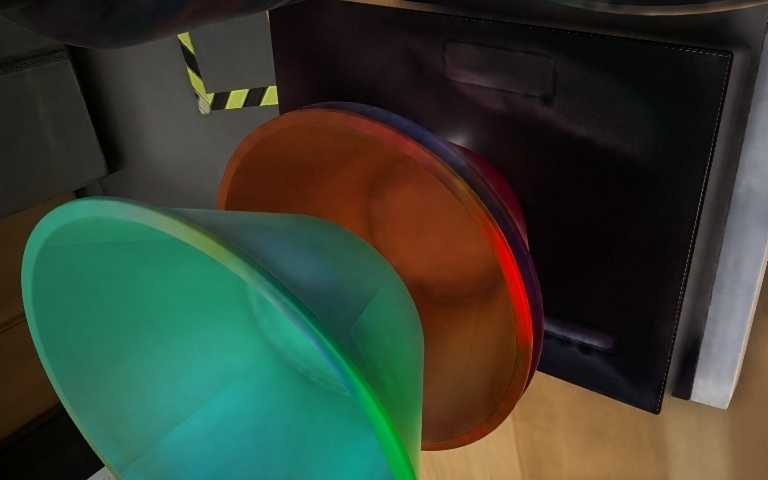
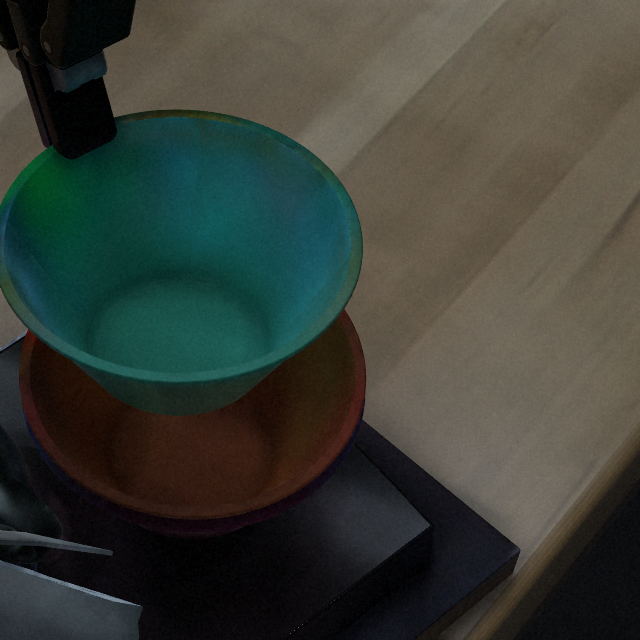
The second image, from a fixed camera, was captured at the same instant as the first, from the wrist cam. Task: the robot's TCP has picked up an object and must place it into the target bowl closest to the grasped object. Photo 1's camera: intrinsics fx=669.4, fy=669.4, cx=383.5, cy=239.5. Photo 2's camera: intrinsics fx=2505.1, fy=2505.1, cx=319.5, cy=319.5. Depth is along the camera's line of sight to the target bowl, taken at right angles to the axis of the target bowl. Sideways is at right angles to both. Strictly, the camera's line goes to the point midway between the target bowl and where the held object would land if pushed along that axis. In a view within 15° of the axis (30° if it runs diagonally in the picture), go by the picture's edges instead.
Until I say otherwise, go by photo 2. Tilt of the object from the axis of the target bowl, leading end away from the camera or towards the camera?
Towards

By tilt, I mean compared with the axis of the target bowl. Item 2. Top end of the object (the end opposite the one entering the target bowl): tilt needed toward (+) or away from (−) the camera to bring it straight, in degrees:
3.5°

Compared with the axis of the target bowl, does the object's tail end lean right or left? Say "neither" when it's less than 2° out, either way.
neither

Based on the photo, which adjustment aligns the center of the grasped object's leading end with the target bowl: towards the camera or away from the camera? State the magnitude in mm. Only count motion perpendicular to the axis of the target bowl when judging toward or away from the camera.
Away, 0.5 mm

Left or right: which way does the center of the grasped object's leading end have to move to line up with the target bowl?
Right

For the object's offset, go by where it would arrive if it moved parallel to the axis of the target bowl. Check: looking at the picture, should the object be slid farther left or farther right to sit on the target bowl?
Farther right
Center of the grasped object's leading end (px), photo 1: [331, 308]
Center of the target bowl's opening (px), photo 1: [352, 294]
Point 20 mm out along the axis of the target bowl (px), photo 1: [312, 326]
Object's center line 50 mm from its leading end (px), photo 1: [216, 418]
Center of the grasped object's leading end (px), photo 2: [178, 346]
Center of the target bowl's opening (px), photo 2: [193, 370]
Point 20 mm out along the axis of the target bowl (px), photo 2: [194, 335]
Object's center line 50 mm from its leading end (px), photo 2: [178, 248]
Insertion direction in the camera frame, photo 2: [-0.06, 0.60, 0.80]
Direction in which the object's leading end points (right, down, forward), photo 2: [-0.05, 0.65, 0.76]
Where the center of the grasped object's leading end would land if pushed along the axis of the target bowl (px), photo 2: [177, 371]
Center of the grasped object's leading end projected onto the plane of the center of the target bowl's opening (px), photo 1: [359, 285]

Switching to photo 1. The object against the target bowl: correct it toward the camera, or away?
away

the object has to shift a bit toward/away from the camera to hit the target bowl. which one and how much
away, 5.4 mm
